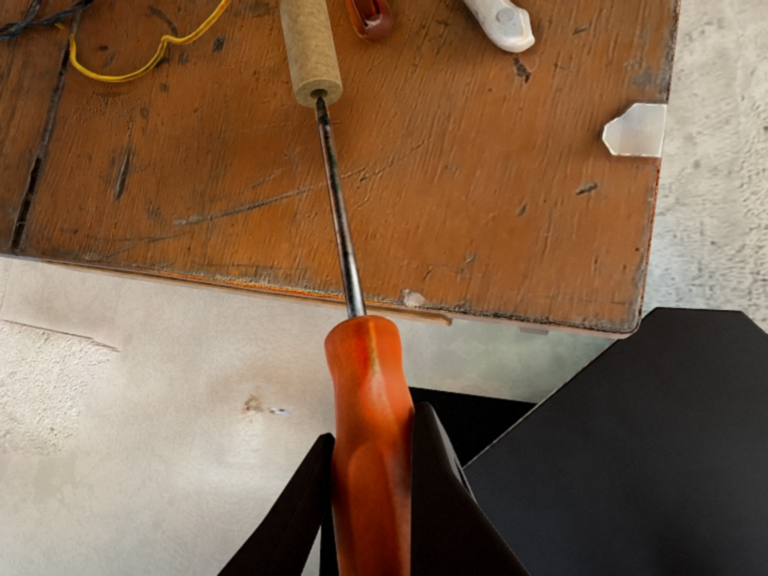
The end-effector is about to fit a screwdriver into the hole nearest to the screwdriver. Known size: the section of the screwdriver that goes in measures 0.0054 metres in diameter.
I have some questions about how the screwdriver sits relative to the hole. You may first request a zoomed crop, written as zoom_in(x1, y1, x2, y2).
zoom_in(290, 60, 390, 160)
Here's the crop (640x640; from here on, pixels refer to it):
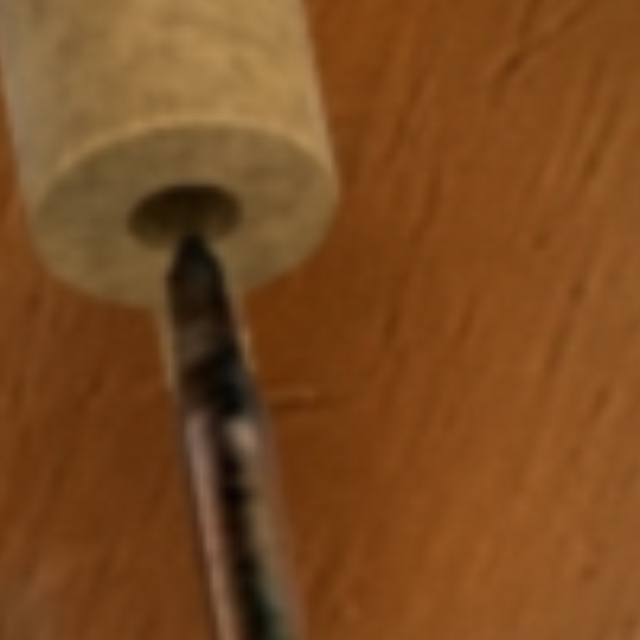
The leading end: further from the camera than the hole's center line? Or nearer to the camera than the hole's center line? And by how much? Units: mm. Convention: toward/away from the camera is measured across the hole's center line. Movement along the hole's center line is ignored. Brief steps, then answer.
Leading end at [191, 240], hole at [185, 218]
Gap along the axis ≈ 1.4 mm
Pushed straight in, it lands at [187, 220]
Its miss has a component of 2.2 px further from the camera
Scale that way ≈ 9.65 px/mm
Offset = 2.2 / 9.65 = 0.2 mm
=> further, 0.2 mm
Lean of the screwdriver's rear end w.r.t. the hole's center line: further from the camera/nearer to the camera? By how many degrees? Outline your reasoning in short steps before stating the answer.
If it were straight, the screwdriver would be seen about 57° from end-on
It's seen about 36° from end-on
Its rear end leans 57 - 36 = 21° nearer to the camera, so its leading end points further from the camera
=> nearer, 21°
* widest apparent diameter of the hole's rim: 116 px
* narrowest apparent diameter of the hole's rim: 67 px
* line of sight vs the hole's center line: 57°
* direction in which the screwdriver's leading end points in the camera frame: [-0.17, -0.81, 0.56]
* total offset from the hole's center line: 0.3 mm
